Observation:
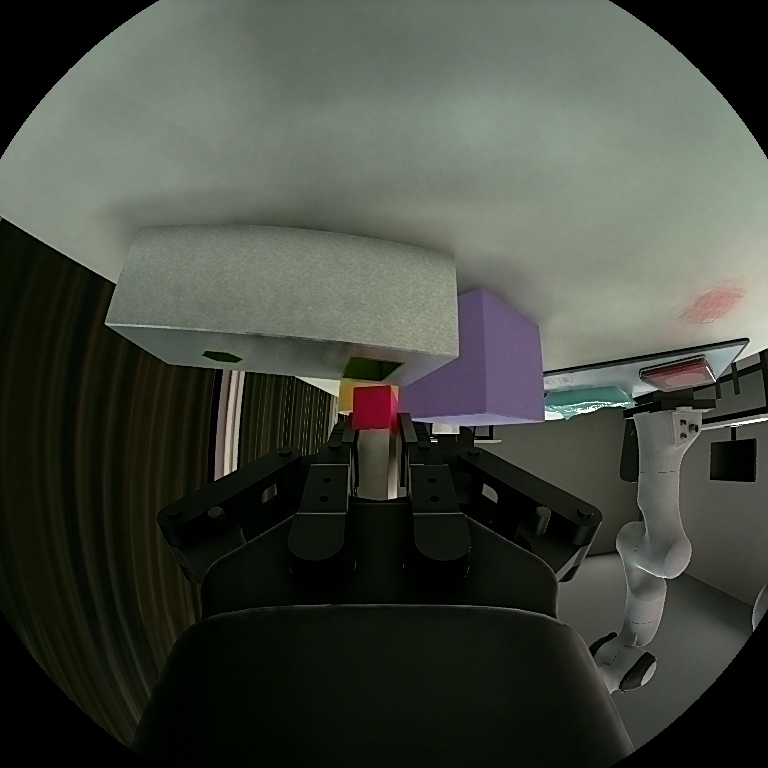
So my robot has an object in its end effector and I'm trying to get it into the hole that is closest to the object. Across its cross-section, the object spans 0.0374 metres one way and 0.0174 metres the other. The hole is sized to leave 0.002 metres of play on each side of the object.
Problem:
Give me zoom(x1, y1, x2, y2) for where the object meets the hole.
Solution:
zoom(260, 270, 510, 520)
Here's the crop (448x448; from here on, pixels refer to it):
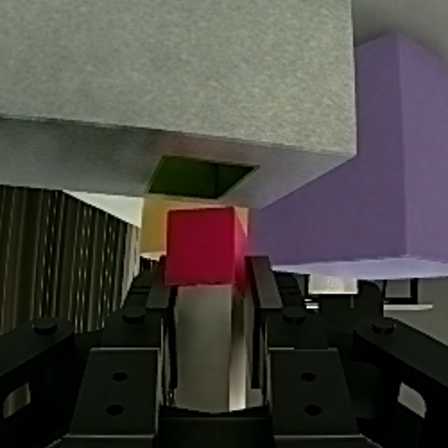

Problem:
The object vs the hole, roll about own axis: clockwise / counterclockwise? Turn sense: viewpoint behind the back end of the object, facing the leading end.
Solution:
counterclockwise
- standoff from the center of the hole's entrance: 11.0 mm

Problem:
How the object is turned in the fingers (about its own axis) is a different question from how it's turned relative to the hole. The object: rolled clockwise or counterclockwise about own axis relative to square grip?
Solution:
counterclockwise
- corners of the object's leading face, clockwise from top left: [166, 210], [234, 206], [250, 244], [196, 247]
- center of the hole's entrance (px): [195, 181]
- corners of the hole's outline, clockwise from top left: [166, 157], [255, 167], [216, 199], [147, 192]

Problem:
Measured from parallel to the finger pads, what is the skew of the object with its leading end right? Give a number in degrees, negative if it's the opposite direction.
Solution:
0

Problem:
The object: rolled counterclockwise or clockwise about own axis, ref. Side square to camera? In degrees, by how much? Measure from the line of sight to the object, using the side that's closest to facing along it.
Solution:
counterclockwise, 10°
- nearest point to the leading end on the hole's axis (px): [192, 222]

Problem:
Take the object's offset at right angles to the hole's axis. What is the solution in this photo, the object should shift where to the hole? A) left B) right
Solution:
A

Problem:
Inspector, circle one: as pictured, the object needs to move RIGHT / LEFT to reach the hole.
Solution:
Left

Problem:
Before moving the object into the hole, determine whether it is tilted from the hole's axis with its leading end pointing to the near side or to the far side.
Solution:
far side

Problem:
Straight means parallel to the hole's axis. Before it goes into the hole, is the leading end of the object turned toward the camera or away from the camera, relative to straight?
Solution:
away

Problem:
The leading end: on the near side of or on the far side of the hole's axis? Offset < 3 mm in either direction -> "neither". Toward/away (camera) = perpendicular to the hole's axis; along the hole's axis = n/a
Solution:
far side

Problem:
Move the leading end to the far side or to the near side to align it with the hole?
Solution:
near side
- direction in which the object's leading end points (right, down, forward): [-0.01, -0.94, 0.33]
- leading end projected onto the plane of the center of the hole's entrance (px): [214, 191]
